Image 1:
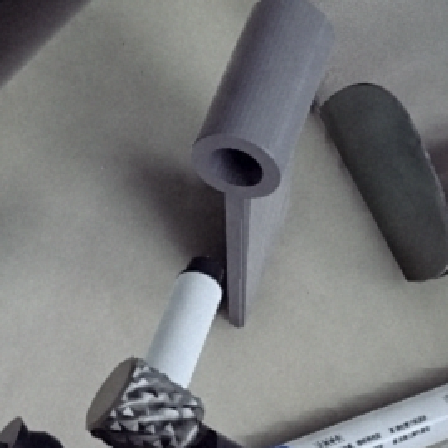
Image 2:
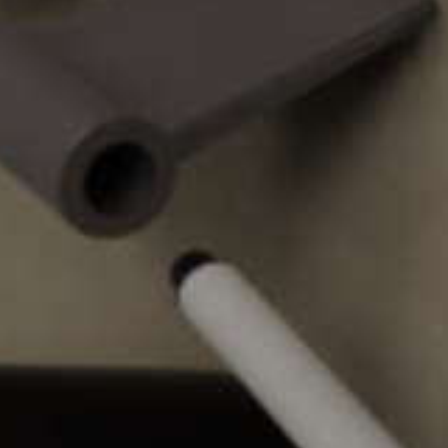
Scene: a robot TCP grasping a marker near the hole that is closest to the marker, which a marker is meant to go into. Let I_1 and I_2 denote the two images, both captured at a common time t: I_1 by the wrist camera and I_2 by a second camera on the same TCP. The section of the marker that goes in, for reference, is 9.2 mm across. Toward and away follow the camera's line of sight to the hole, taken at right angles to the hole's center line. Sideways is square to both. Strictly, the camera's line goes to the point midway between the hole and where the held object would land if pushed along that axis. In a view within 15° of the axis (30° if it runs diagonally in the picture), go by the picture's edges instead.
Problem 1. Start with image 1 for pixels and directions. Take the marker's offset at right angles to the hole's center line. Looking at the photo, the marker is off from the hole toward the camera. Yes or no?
Yes
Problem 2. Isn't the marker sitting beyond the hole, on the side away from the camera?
No
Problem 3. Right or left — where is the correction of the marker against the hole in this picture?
Left
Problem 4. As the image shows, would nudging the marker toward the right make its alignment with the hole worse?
Yes
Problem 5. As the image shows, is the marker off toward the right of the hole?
Yes
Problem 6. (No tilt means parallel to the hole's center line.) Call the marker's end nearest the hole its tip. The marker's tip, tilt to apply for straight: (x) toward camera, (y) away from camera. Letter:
x
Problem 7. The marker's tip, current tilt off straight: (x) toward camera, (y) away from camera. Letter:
y
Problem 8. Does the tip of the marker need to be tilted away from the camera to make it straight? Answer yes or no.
no
